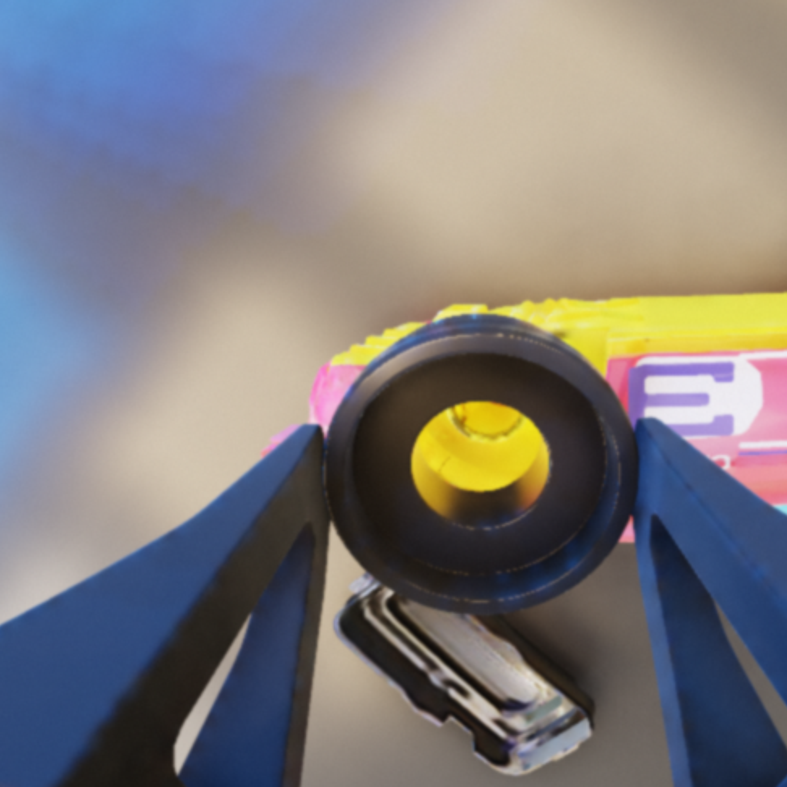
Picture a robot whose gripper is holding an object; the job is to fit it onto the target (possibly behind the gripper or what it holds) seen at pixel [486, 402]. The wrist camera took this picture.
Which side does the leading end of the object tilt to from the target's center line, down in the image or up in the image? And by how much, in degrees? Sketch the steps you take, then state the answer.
Leading end at x=479, y=435
20 mm back along its center line: x=480, y=477
If it were straight, that would be at x=454, y=474
The difference has a component of 2.9 px down in the image
At about 6.14 px/mm, that's 2.9 / 6.14 = 0.5 mm
Its back end leans asin(0.5 / 20) = 1° that way, so its leading end points up in the image
=> up, 1°
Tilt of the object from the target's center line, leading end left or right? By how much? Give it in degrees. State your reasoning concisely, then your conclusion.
Leading end at x=479, y=435
20 mm back along its center line: x=480, y=477
If it were straight, that would be at x=454, y=474
The difference has a component of 25.7 px right
At about 6.66 px/mm, that's 25.7 / 6.66 = 3.9 mm
Its back end leans asin(3.9 / 20) = 11° that way, so its leading end points left
=> left, 11°
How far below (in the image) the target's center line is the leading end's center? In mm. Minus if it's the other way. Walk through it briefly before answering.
Leading end at x=479, y=435, target at x=486, y=402
Gap along the axis ≈ 40.5 mm
Pushed straight on, it lands at x=512, y=383
Its miss has a component of 20.2 px up in the image
Scale that way ≈ 4.15 px/mm
Offset = 20.2 / 4.15 = 4.9 mm
=> -4.9
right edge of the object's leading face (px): x=605, y=431
